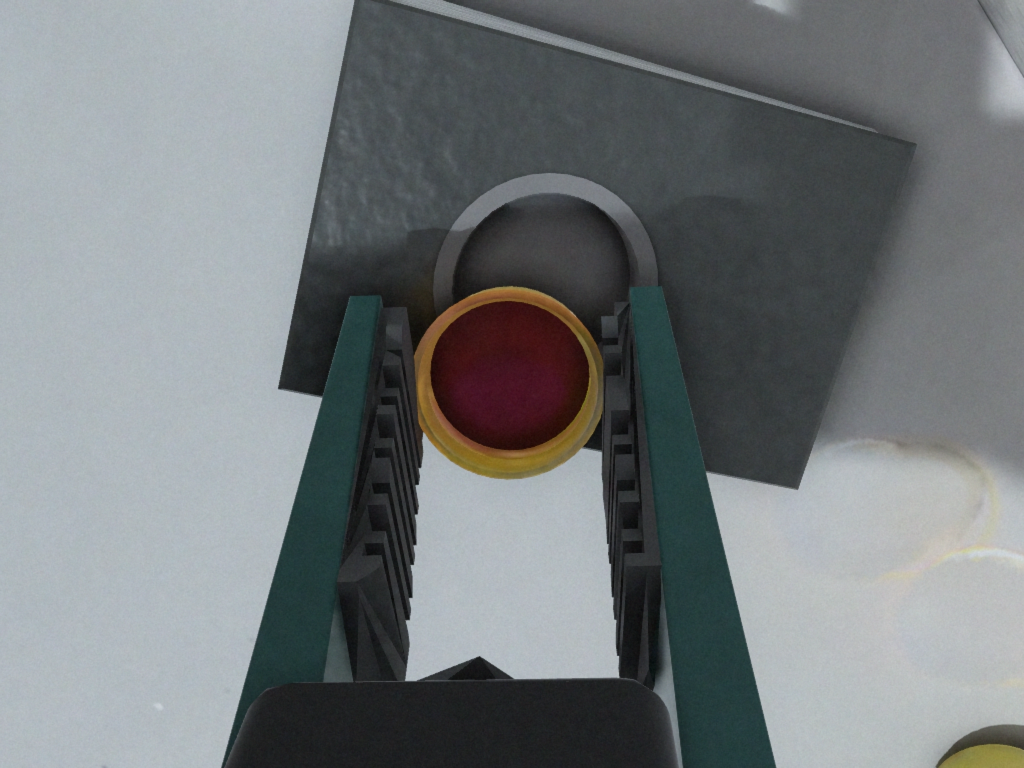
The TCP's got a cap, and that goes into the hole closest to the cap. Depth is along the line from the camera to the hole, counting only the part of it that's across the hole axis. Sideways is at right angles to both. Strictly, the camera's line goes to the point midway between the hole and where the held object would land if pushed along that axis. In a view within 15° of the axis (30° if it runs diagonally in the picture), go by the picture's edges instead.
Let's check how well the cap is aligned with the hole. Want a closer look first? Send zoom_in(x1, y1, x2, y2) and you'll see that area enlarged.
zoom_in(360, 100, 850, 590)
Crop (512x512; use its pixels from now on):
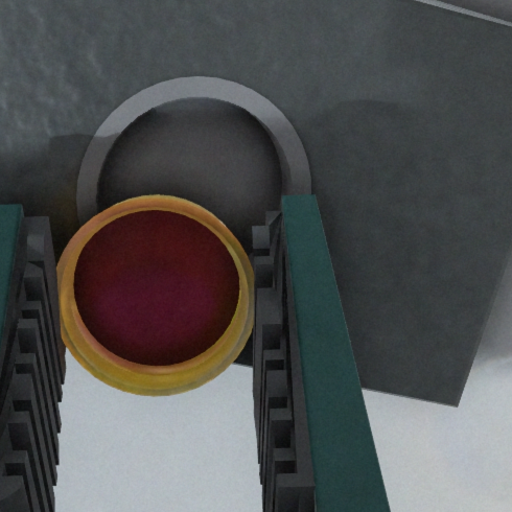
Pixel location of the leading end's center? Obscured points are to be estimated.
[157, 281]
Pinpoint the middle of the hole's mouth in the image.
[195, 197]
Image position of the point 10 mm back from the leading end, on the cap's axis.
[154, 300]
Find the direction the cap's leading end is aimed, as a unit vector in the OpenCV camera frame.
[0.04, -0.25, 0.97]
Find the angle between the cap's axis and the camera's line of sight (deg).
14°
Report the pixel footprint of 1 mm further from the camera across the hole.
6.9
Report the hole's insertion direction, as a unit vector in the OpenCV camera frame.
[-0.13, -0.30, 0.95]
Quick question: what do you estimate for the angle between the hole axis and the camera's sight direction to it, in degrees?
15°
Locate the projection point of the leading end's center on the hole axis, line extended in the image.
[200, 203]
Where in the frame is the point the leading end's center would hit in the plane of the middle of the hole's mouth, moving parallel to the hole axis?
[153, 273]
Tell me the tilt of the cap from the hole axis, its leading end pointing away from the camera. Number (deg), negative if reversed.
+7
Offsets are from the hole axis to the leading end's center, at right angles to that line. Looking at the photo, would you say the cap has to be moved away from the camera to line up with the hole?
No
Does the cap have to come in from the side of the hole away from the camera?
Yes
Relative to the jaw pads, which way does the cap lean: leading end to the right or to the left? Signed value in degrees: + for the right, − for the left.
0
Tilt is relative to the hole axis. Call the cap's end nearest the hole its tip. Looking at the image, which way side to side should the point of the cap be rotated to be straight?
Left
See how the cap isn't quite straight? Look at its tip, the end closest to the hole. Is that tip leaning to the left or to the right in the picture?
Right
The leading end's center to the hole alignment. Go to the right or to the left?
right
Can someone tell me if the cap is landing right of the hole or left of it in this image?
It's landing left of it.
